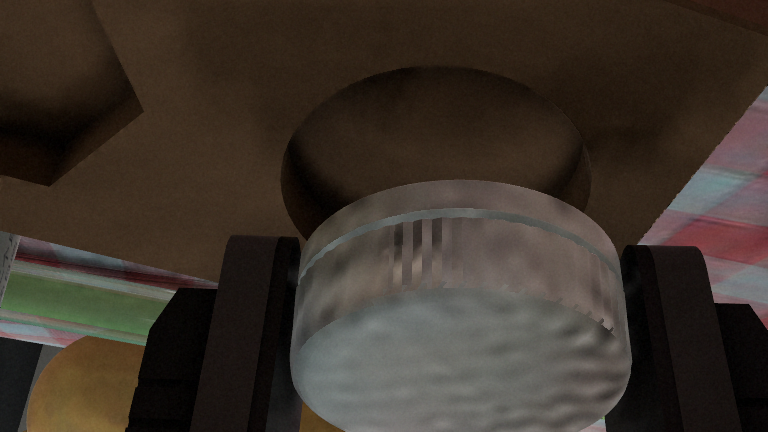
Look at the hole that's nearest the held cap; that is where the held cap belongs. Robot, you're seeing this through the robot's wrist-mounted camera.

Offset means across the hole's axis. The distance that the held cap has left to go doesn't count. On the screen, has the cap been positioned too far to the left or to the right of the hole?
It has been positioned too far to the right.
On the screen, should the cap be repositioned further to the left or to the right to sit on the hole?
It should be repositioned further to the left.
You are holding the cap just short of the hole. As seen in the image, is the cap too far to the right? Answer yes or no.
Yes
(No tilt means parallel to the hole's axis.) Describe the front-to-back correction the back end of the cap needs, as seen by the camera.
Leaning toward the camera
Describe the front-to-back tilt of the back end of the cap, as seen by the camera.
Leaning away from the camera
